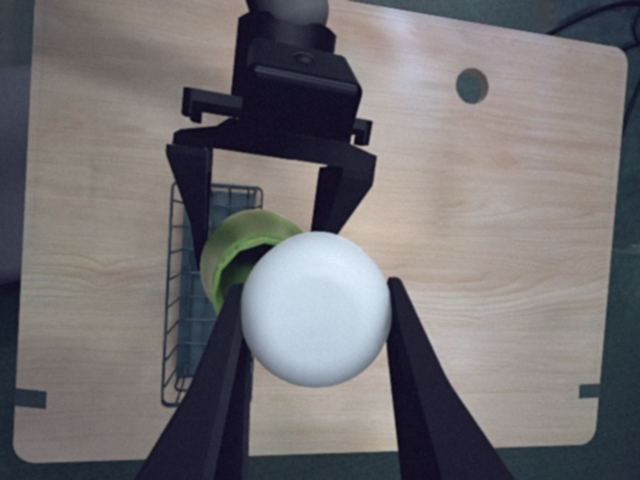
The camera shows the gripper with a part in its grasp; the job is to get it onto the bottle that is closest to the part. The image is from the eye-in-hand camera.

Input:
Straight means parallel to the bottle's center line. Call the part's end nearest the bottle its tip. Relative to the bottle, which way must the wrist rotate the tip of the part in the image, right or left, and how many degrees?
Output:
Left, 10 degrees
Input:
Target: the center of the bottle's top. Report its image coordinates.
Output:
(267, 293)
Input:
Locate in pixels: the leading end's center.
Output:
(316, 296)
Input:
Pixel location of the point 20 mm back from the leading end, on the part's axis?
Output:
(316, 312)
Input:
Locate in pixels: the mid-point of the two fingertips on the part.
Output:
(316, 286)
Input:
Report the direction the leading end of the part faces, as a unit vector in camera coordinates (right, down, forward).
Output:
[-0.01, -0.08, 1.00]
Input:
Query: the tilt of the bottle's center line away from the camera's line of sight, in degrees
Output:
10°
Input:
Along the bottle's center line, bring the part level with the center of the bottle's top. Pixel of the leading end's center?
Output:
(312, 292)
